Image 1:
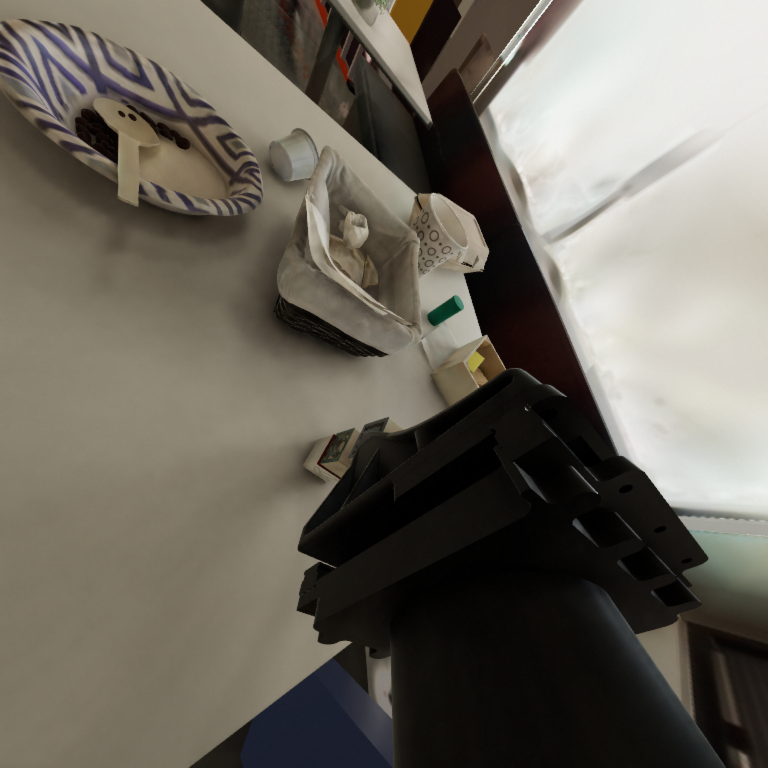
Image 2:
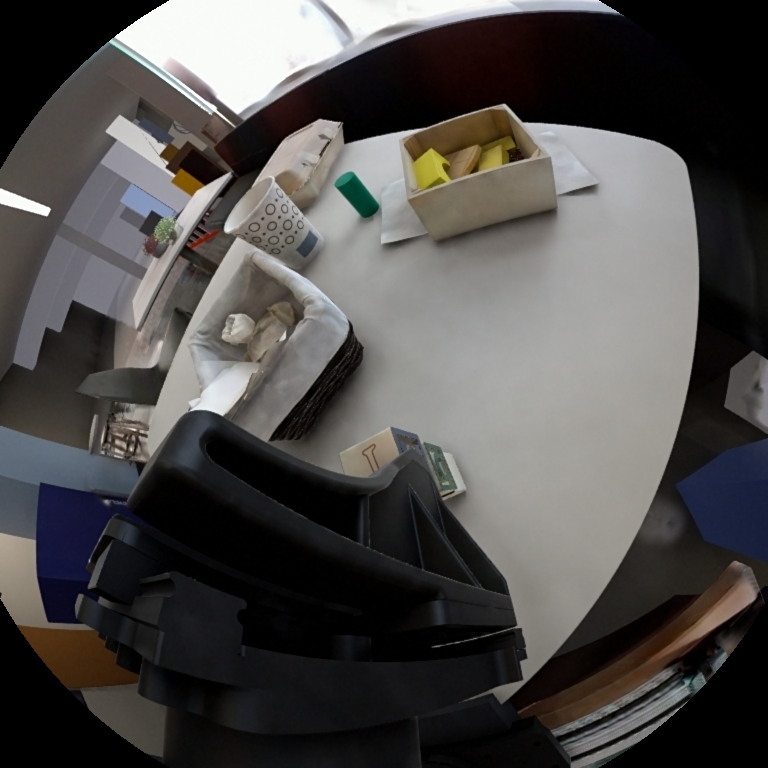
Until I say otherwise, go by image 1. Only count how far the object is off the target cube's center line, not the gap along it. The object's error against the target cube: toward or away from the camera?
Away
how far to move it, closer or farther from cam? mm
closer, 2.4 mm
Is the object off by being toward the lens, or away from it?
Away from the lens, 2.4 mm.
